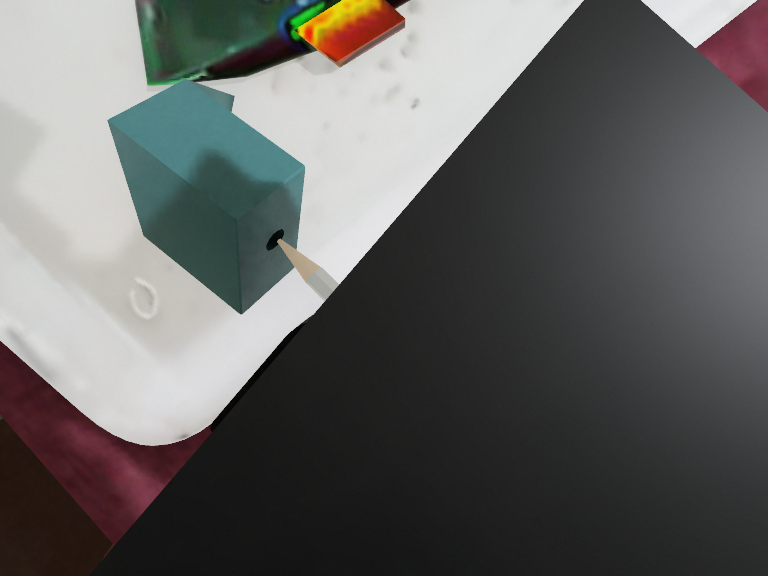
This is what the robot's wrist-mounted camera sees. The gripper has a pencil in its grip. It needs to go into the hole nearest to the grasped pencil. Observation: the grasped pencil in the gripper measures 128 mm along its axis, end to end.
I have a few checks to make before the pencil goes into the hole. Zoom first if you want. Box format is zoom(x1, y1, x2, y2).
zoom(250, 210, 350, 310)
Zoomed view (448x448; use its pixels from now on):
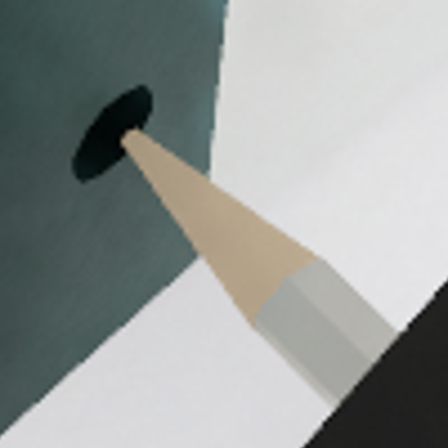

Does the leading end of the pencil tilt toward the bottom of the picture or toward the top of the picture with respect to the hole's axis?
Up

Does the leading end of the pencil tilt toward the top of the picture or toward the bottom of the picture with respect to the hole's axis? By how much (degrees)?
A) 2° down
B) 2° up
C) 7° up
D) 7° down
C

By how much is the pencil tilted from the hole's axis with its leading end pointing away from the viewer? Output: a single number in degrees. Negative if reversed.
0

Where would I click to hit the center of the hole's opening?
[113, 134]

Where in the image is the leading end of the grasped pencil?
[129, 136]

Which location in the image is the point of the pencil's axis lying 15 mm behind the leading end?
[301, 306]

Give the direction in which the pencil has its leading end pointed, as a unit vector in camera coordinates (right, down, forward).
[-0.71, -0.68, 0.17]

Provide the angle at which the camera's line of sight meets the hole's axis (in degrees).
68°

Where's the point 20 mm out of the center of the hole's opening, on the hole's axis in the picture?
[374, 334]

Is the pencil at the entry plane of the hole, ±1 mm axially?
Yes

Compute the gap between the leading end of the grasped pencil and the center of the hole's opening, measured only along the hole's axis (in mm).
0 mm

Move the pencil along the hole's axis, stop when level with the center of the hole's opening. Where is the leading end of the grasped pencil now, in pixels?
[127, 134]
